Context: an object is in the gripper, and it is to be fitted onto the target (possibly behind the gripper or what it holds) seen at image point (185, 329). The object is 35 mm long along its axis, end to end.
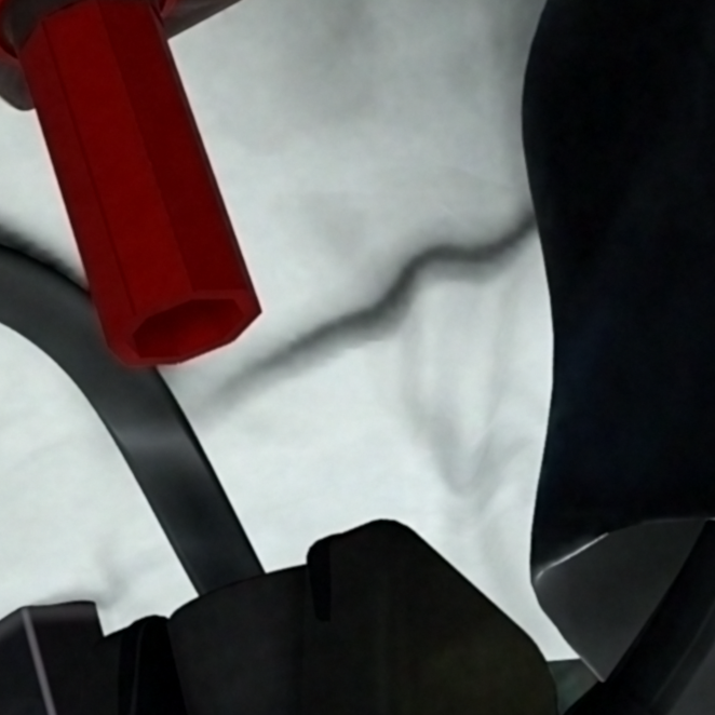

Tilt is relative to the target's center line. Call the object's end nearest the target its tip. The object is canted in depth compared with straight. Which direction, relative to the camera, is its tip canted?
Toward the camera

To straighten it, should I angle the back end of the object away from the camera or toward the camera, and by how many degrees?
Toward the camera, 3.5 degrees

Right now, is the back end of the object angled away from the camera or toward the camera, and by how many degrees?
Away from the camera, 3.5 degrees

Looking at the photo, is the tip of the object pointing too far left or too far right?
It's pointing too far right.
